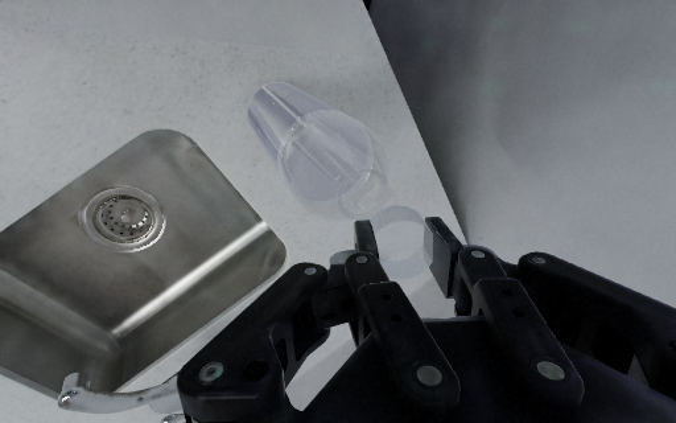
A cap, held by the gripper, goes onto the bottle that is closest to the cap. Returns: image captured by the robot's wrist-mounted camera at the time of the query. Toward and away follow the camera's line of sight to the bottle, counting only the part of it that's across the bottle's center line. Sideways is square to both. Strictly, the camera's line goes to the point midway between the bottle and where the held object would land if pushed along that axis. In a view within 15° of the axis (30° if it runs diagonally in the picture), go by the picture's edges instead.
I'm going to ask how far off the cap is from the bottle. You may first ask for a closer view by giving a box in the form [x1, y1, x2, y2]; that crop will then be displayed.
[310, 110, 460, 260]
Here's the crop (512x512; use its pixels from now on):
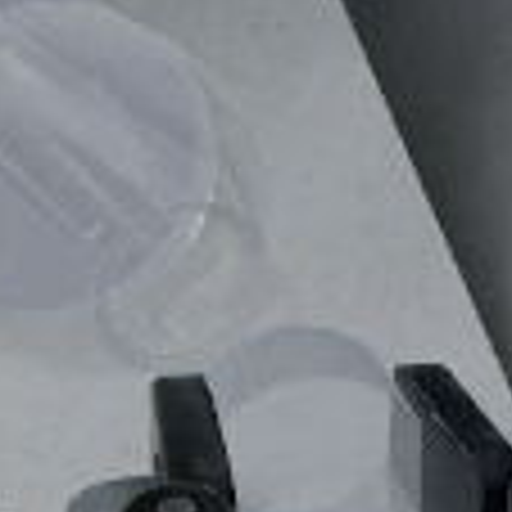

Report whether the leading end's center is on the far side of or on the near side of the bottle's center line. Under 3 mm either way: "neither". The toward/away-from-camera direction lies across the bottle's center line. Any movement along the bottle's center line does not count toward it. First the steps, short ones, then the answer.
Leading end at (293,422), bottle at (186,293)
Gap along the axis ≈ 44.1 mm
Pushed straight on, it lands at (171,301)
Its miss has a component of 5.3 px to the near side
Scale that way ≈ 4.86 px/mm
Offset = 5.3 / 4.86 = 1.1 mm
Final answer: neither

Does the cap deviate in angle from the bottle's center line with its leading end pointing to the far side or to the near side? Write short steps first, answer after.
Leading end at (293,422)
10 mm back along its center line: (306,454)
If it were straight, that would be at (329,457)
The difference has a component of 14.8 px to the near side
At about 5.54 px/mm, that's 14.8 / 5.54 = 2.7 mm
Its rear end leans asin(2.7 / 10) = 16° that way, so its leading end points to the far side
Final answer: far side
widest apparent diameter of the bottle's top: 193 px
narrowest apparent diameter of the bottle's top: 160 px
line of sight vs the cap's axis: 28 deg
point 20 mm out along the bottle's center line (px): (237,341)
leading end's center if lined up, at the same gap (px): (312,412)
